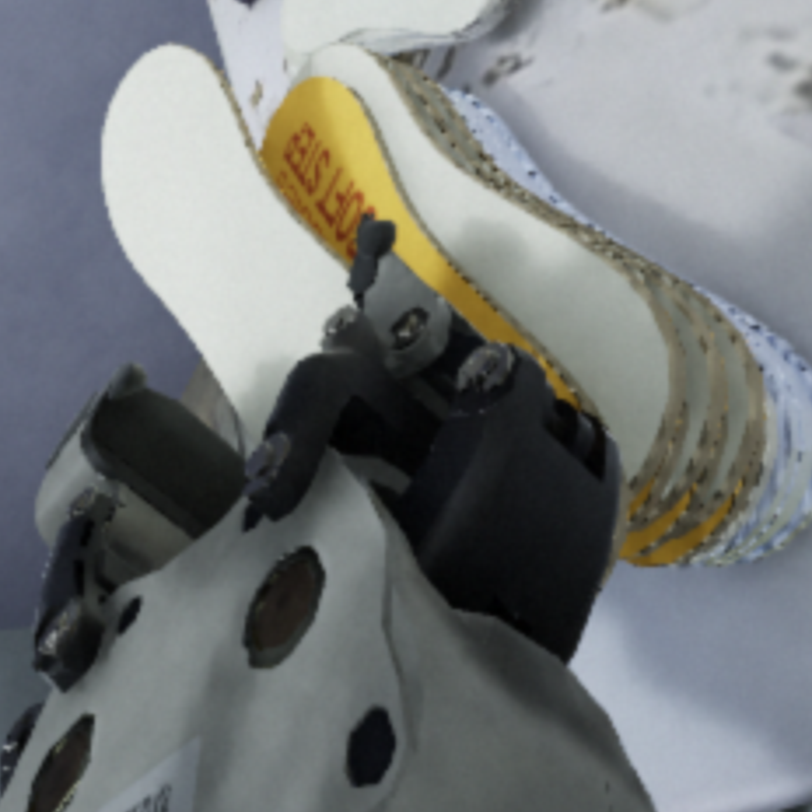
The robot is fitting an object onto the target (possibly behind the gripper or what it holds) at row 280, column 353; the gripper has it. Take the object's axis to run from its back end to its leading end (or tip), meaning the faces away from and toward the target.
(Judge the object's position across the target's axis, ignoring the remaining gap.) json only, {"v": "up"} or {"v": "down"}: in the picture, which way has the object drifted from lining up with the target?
{"v": "up"}

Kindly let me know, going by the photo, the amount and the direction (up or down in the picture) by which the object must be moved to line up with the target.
Down, 4.1 mm

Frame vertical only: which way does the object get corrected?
Toward the bottom

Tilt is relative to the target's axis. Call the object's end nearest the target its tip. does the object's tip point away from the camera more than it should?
yes

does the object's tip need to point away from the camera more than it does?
no

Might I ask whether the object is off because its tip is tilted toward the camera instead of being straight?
No

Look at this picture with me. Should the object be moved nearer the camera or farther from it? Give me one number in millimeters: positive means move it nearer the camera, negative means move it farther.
+30.5 mm

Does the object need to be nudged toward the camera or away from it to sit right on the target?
Toward it

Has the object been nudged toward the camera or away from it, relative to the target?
Away from it
